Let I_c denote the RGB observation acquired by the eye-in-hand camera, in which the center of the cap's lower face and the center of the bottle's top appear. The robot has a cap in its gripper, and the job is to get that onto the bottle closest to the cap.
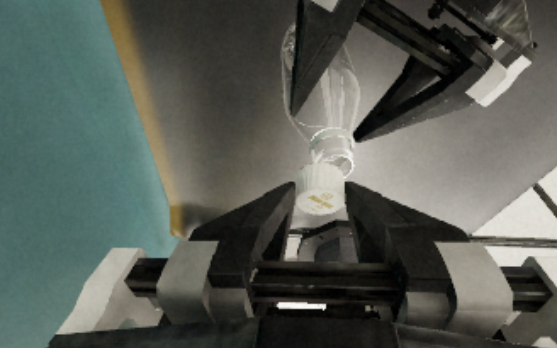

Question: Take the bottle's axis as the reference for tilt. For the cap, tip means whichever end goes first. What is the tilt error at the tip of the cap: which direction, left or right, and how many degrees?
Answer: Right, 6°

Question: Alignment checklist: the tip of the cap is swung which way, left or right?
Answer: right

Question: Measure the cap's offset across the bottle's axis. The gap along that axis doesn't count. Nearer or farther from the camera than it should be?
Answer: nearer

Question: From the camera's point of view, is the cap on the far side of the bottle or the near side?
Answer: The near side

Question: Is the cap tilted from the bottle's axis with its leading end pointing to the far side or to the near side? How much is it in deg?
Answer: Near side, 3°

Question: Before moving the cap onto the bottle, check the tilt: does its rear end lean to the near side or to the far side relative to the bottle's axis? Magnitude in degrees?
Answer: Far side, 3°

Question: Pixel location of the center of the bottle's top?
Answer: [335, 168]

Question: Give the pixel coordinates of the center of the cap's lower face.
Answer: [319, 178]

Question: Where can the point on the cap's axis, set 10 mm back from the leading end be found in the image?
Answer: [319, 191]

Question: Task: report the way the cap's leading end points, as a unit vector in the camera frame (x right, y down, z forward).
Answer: [0.05, -0.83, 0.56]

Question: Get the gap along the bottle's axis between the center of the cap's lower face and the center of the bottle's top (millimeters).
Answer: 10.3 mm

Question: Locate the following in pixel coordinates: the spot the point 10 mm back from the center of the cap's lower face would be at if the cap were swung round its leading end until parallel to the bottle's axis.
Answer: [321, 190]

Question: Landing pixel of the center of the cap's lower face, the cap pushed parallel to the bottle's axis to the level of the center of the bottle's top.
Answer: [318, 166]
